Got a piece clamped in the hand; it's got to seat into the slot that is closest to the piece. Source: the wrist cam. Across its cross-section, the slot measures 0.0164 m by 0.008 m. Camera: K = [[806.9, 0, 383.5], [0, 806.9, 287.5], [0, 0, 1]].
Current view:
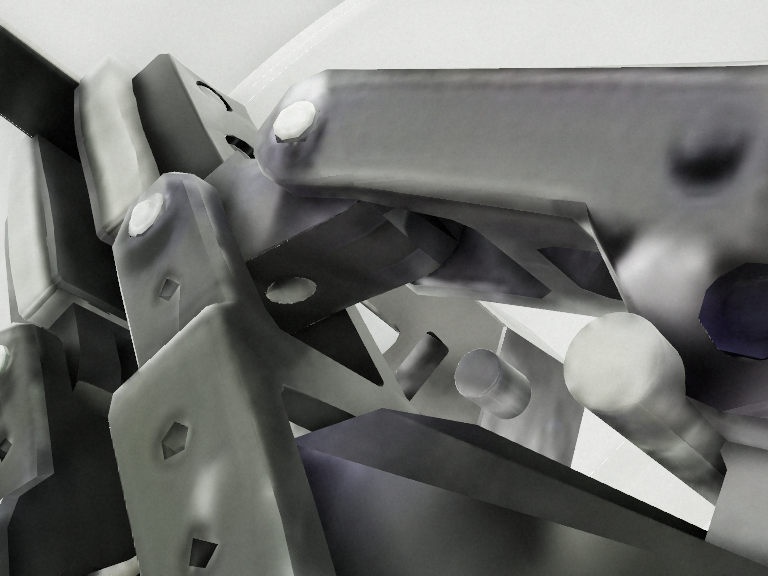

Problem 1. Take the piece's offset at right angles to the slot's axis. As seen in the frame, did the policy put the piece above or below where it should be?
Above

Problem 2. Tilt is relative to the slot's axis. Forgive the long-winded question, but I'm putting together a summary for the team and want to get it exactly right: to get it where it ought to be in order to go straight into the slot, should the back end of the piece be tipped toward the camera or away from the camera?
Toward

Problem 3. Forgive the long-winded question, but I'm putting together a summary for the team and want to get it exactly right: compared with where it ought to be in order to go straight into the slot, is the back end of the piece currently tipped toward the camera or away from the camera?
Away

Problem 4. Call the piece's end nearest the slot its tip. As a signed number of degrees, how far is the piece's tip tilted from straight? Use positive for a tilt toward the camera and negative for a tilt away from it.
+3°

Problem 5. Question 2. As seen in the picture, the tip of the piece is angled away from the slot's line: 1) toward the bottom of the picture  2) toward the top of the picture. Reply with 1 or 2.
1

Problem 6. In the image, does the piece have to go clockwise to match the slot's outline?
No.

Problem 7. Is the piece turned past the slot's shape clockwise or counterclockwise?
clockwise

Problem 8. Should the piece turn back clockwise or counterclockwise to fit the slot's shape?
counterclockwise

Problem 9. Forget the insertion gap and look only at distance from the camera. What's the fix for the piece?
Move it toward the camera.

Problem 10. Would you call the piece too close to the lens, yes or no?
No

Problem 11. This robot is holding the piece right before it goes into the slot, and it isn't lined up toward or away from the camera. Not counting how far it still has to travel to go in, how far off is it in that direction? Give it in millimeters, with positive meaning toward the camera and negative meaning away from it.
-4.5 mm
